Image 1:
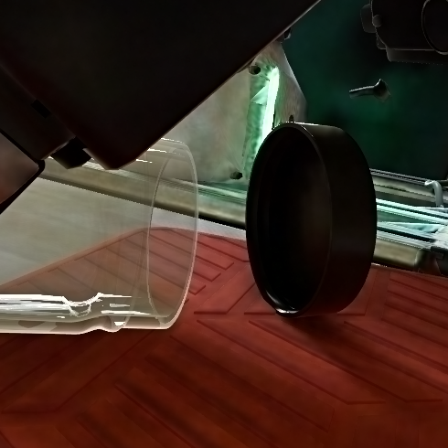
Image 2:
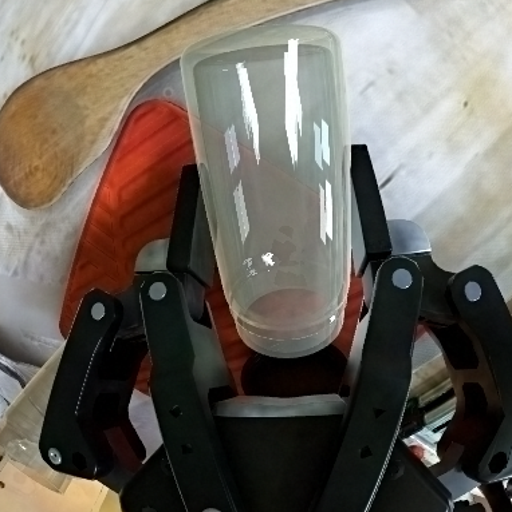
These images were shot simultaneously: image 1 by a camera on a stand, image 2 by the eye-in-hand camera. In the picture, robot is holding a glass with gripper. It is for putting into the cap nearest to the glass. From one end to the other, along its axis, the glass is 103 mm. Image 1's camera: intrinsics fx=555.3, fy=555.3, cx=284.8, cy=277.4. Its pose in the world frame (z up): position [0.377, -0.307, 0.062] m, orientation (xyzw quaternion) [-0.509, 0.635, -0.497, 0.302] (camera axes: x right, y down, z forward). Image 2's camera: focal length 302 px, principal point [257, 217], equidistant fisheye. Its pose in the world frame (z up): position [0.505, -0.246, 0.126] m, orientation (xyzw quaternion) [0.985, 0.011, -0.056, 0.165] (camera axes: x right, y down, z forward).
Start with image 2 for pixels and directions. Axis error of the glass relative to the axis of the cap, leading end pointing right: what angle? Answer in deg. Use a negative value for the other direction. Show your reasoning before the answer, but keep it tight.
Leading end at [289, 317]
50 mm back along its center line: [279, 205]
If it were straight, that would be at [275, 200]
The difference has a component of 3.2 px right
At about 2.94 px/mm, that's 3.2 / 2.94 = 1.1 mm
Its tail end leans asin(1.1 / 50) = 1° that way, so its leading end points left
So: -1

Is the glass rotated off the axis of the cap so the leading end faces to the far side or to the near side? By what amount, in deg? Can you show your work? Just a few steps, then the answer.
Leading end at [289, 317]
50 mm back along its center line: [279, 205]
If it were straight, that would be at [275, 200]
The difference has a component of 4.5 px to the near side
At about 0.77 px/mm, that's 4.5 / 0.77 = 5.8 mm
Its tail end leans asin(5.8 / 50) = 7° that way, so its leading end points to the far side
So: 7° to the far side

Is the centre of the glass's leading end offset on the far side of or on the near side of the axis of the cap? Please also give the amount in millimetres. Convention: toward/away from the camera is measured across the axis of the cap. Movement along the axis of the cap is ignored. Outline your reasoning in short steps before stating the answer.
Image 2: leading end at [289, 317], cap at [294, 371]
Image 1: leading end at [169, 235], cap at [282, 221]
Let g be the gap along the axis, d the offset away from image 2's camera, and s the offset to the right in image 2
s ≈ 0.4 mm
In image 2 it looks 22.8 mm out along the axis: 0.68 g + 0.73 d = 22.8
In image 1 it looks 3.3 mm across the axis (down is positive): 0.99 d - 0.17 s = 3.3
Solving: g = 29.9 mm, d = 3.4 mm
So: 3.4 mm to the far side
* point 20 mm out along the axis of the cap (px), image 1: [209, 222]
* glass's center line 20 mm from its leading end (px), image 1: [81, 226]
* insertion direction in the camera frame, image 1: [0.89, -0.05, 0.45]
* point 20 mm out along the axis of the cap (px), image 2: [291, 339]
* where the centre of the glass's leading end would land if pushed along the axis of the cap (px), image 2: [295, 365]
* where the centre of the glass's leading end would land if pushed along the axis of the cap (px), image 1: [280, 234]
